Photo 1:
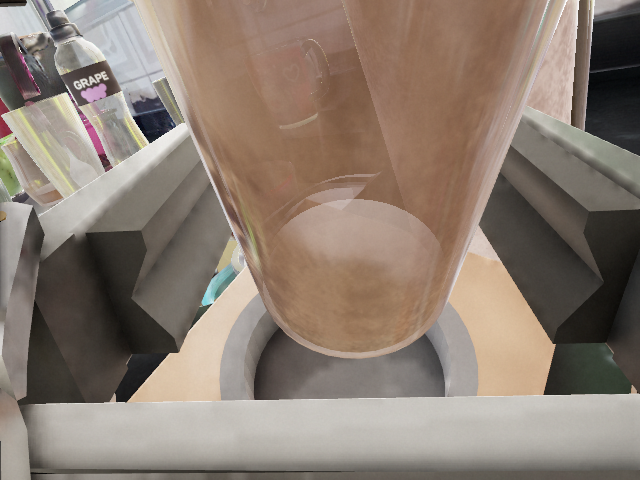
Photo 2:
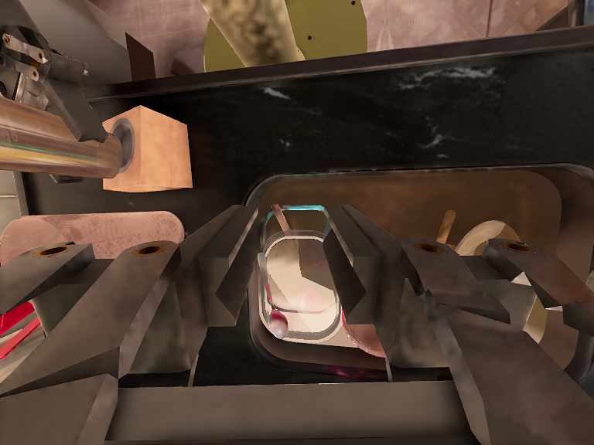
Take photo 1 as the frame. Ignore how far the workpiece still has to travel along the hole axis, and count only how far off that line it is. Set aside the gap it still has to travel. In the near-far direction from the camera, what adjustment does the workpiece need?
Move it nearer the camera.
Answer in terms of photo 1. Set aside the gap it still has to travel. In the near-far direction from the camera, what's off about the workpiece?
It's too far from the camera.
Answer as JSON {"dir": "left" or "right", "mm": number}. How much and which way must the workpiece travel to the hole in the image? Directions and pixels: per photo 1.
{"dir": "left", "mm": 3.8}
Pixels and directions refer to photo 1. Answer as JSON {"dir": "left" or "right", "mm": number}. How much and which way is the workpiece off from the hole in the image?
{"dir": "right", "mm": 3.8}
